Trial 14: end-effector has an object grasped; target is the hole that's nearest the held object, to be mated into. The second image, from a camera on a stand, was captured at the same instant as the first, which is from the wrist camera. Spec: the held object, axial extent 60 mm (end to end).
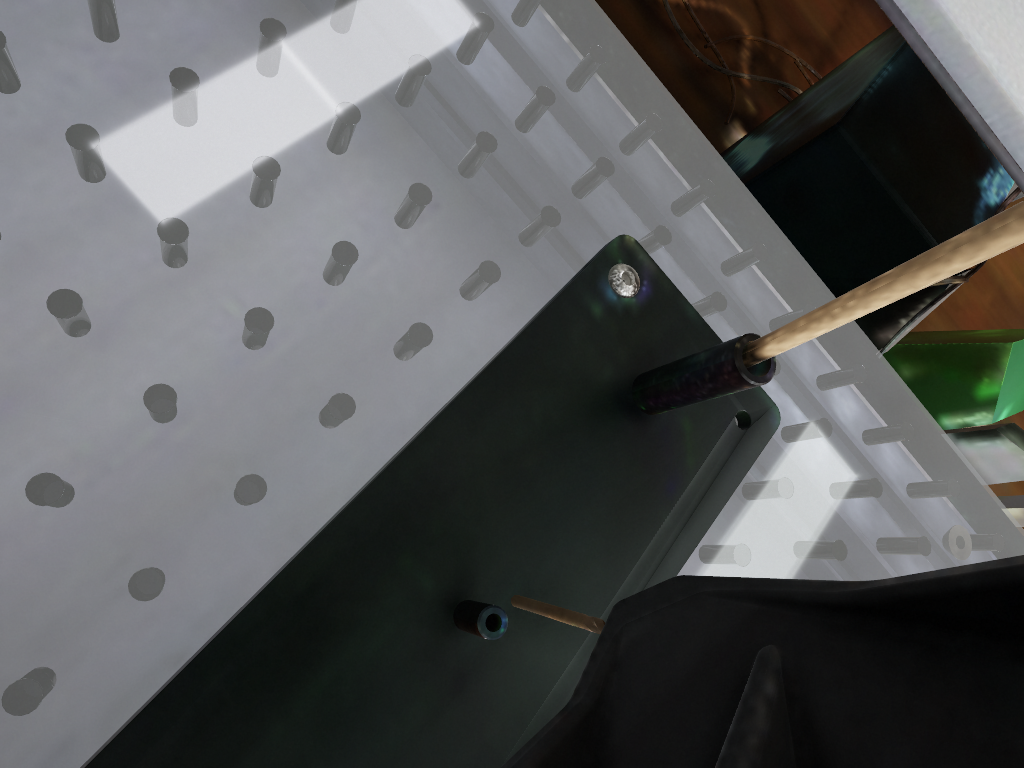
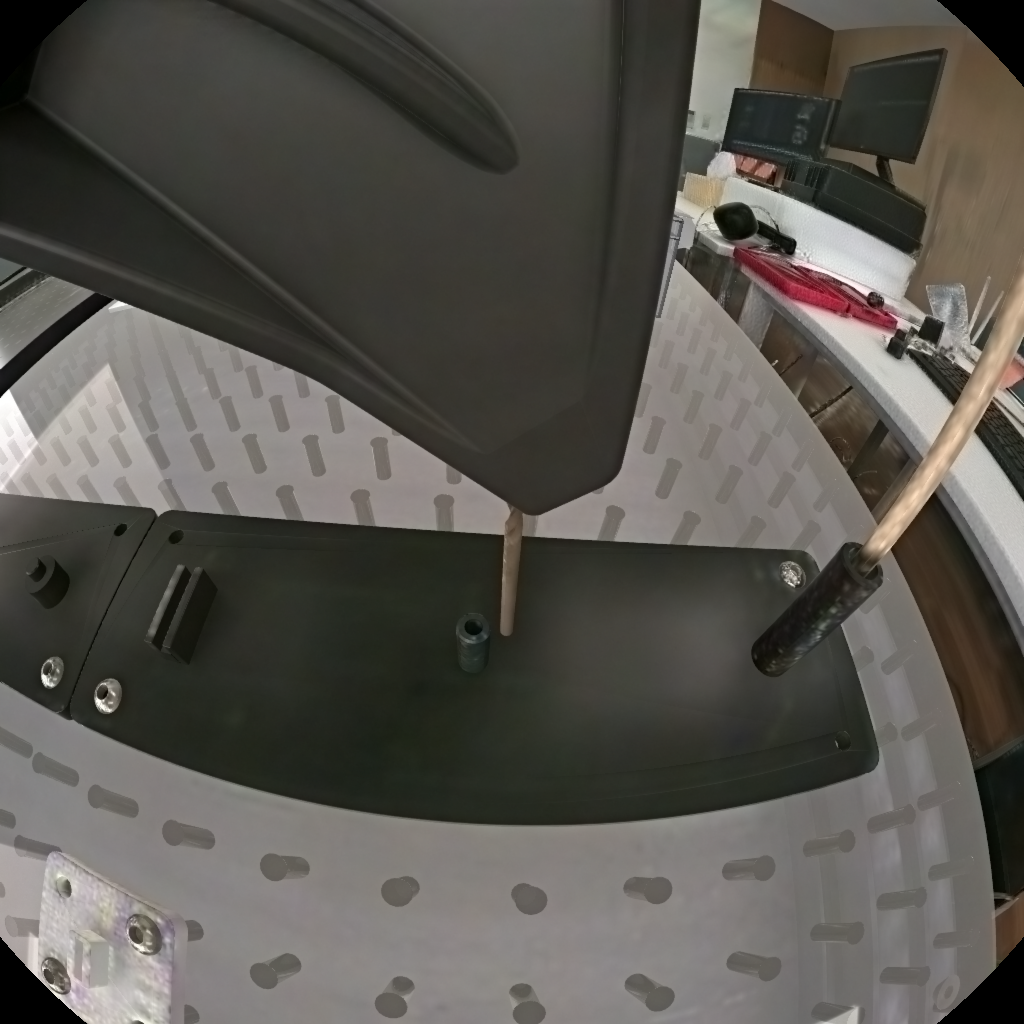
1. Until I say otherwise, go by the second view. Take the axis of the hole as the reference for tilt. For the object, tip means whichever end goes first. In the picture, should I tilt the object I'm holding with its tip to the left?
Yes

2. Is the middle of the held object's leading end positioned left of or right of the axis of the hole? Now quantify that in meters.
Right, 0.0060 m

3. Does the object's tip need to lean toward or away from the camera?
It needs to lean toward the camera.

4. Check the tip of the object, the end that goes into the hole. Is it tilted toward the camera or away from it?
Away from it

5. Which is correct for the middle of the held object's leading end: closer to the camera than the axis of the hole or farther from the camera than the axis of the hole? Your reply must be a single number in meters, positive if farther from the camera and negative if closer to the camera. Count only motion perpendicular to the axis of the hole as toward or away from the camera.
-0.0004

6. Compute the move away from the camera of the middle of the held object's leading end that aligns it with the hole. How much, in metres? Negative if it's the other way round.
0.0004
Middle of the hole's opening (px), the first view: (493, 622)
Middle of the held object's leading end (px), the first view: (515, 600)
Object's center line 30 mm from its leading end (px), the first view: (592, 624)
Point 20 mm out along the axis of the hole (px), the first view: (538, 634)
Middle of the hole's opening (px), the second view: (473, 627)
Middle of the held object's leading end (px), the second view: (506, 630)
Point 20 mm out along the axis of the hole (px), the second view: (474, 563)
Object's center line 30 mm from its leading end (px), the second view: (513, 529)
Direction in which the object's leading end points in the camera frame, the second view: [-0.04, 0.65, 0.76]
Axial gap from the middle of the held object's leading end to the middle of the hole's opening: 0.0003 m
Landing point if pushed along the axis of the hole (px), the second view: (506, 631)
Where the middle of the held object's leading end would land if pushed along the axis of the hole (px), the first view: (515, 600)
